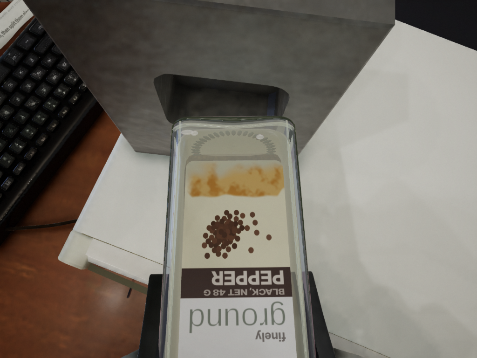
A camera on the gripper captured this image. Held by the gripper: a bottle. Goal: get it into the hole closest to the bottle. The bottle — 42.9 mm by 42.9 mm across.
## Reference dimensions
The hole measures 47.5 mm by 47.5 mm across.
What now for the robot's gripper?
Swing the bottle's rear end 6° to the left and 10° away from the viewer, pivoting on its leading end. Twist it 3° clockwise, as seen from its rear end. Shift the bottle 6.0 mm to the left. Then slide it straight in.

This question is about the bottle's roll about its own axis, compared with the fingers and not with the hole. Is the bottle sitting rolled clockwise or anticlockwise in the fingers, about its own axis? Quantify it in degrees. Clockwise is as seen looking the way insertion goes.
anticlockwise, 2°

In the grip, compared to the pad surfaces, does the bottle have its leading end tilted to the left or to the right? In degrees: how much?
right, 1°

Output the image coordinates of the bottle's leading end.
[233, 143]

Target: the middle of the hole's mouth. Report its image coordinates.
[221, 110]

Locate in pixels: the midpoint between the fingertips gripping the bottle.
[233, 285]

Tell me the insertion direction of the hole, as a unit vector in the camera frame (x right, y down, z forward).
[0.10, -0.97, 0.23]

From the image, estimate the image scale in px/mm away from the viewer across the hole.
1.1

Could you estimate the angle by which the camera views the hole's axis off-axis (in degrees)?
66°

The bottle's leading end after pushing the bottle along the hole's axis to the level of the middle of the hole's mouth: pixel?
[236, 112]
